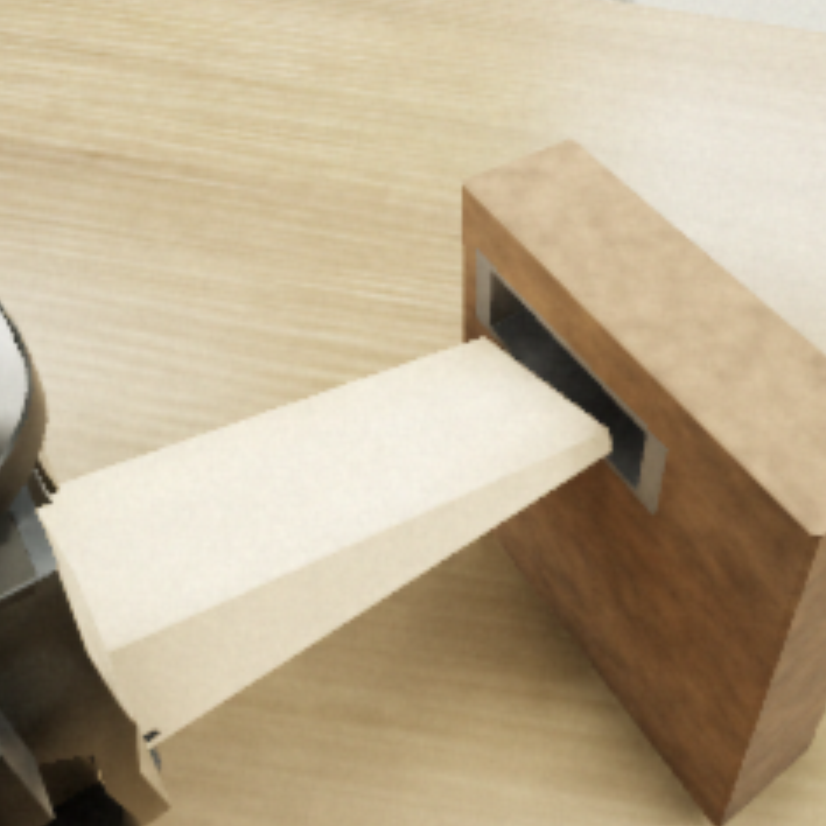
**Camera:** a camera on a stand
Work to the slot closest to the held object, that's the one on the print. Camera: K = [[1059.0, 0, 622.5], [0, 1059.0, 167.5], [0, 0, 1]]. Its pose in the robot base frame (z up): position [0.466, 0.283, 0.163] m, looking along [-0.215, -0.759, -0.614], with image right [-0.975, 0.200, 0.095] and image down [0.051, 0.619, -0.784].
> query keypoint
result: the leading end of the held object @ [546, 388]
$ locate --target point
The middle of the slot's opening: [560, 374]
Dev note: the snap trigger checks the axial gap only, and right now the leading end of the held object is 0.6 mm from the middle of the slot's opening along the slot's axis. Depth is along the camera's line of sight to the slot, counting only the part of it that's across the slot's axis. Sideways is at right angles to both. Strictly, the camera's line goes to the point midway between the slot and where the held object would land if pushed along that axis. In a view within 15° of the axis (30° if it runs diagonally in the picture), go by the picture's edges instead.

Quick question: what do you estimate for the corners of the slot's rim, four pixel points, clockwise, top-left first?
[491, 269], [646, 433], [637, 491], [490, 326]
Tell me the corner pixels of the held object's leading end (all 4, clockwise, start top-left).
[488, 333], [611, 427], [612, 452], [490, 356]
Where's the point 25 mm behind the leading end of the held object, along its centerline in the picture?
[377, 470]
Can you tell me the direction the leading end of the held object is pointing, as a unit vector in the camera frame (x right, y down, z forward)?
[0.78, -0.28, 0.56]
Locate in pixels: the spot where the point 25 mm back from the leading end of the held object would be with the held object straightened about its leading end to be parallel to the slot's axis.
[378, 478]
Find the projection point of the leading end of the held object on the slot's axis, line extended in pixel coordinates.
[557, 376]
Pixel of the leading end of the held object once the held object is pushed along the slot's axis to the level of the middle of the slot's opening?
[550, 387]
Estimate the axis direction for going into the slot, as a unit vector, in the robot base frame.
[-0.89, -0.45, 0.00]
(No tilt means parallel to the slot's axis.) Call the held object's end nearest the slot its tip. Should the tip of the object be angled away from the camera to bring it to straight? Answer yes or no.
no
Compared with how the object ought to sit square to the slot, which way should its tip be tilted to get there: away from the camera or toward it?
Toward it
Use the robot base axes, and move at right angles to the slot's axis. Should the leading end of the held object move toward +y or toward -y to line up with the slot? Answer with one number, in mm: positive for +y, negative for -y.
1.8
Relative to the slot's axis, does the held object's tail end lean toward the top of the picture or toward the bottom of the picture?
up
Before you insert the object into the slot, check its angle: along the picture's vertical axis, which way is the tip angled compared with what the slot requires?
Down
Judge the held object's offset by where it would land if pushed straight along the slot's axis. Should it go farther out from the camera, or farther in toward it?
Farther in toward the camera, 4.8 mm.
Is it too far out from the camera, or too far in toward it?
Too far out from the camera, 4.8 mm.
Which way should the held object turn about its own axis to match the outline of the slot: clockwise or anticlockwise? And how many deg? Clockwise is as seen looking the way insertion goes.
15° clockwise
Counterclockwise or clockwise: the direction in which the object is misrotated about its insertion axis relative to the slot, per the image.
counterclockwise
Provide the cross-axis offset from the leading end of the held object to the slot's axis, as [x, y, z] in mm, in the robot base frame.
[-0.9, 1.8, 4.4]
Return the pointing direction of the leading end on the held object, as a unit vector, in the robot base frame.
[-0.90, -0.44, -0.05]
